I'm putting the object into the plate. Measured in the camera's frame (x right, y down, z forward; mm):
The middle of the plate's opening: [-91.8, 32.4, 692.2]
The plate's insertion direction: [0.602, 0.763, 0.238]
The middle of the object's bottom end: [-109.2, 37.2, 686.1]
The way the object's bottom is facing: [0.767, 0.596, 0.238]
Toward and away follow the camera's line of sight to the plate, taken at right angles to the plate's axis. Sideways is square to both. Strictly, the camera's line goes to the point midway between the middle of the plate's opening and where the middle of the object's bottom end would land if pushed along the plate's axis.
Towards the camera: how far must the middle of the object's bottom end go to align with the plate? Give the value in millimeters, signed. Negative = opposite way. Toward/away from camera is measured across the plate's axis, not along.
-2

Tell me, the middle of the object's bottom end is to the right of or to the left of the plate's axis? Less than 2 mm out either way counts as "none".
left

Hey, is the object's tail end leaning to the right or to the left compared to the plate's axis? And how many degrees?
13° left
